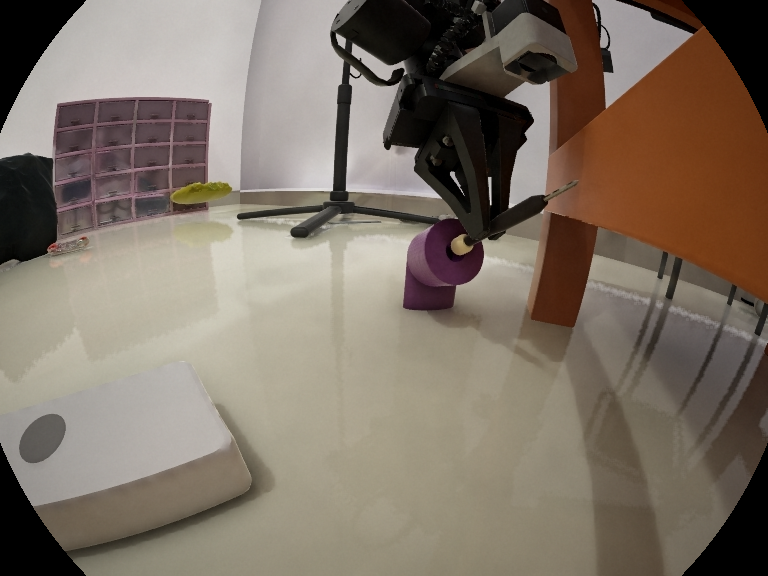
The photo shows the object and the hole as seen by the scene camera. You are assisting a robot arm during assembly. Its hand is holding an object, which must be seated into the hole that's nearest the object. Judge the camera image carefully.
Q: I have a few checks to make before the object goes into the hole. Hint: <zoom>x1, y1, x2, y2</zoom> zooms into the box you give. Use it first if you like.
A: <zoom>410, 190, 510, 290</zoom>
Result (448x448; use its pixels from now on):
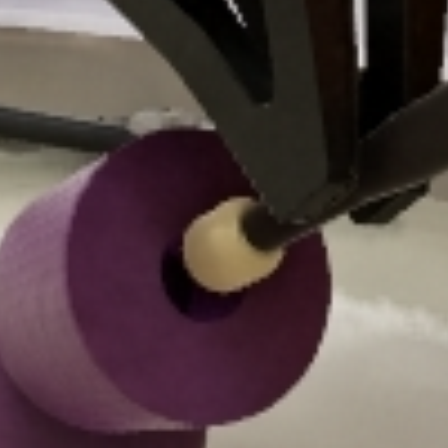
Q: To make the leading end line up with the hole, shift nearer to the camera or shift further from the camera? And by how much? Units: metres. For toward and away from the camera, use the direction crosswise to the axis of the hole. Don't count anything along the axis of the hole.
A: 0.002 m nearer
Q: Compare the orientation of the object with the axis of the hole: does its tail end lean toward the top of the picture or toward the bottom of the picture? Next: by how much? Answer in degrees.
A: 5 degrees up
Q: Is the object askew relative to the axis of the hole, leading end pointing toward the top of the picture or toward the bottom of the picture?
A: Down
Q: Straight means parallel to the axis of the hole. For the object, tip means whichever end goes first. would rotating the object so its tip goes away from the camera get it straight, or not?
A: yes
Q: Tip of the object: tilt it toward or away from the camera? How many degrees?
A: Away, 4°
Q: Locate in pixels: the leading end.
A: [213, 256]
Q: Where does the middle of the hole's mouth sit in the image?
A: [205, 273]
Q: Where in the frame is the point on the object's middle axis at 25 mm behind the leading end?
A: [294, 211]
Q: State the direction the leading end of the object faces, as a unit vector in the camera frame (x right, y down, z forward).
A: [-0.24, 0.13, 0.96]
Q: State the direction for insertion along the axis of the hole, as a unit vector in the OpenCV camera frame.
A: [-0.21, 0.02, 0.98]
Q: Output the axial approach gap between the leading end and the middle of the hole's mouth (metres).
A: 0.000
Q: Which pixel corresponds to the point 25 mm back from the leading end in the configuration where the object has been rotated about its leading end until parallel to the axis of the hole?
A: [291, 229]
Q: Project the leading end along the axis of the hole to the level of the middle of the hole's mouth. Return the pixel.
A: [212, 256]
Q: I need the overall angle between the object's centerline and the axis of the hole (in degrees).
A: 6
